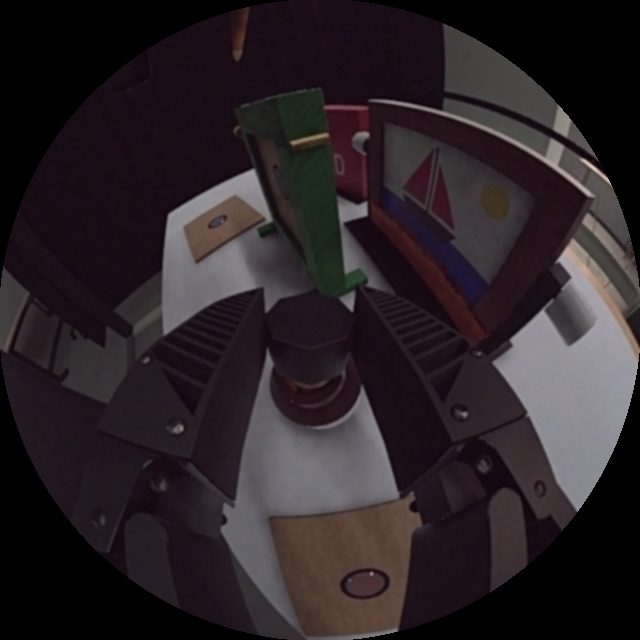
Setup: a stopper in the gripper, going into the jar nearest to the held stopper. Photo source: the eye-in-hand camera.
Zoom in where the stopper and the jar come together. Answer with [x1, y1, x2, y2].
[220, 260, 390, 430]
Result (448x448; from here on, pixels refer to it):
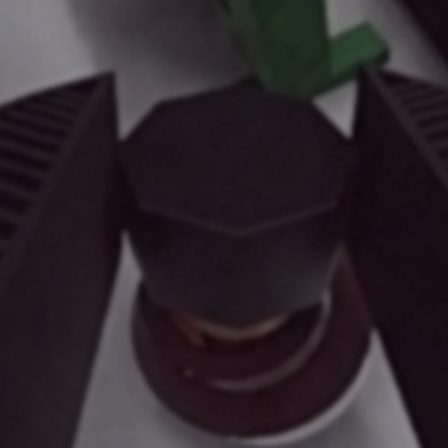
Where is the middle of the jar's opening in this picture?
[229, 286]
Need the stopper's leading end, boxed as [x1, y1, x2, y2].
[174, 247, 298, 342]
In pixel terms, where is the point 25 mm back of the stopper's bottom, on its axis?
[236, 170]
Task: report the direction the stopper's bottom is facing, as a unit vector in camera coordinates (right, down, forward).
[-0.03, 0.80, 0.60]
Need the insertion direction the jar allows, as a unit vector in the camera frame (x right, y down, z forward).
[0.15, 0.50, 0.85]
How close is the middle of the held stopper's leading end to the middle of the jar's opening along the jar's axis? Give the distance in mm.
8 mm
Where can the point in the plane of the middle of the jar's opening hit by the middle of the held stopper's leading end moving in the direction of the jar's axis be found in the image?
[244, 304]
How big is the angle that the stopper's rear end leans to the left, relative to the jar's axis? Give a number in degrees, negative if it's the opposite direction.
-9.5
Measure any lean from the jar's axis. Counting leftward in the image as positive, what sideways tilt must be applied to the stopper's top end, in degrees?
9.5°
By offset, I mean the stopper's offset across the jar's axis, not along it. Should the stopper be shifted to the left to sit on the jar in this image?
Yes
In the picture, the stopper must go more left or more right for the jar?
More left
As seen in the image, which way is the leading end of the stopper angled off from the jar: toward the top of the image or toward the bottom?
bottom
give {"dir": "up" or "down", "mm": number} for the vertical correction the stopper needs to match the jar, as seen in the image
{"dir": "up", "mm": 3}
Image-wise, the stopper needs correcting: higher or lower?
Higher
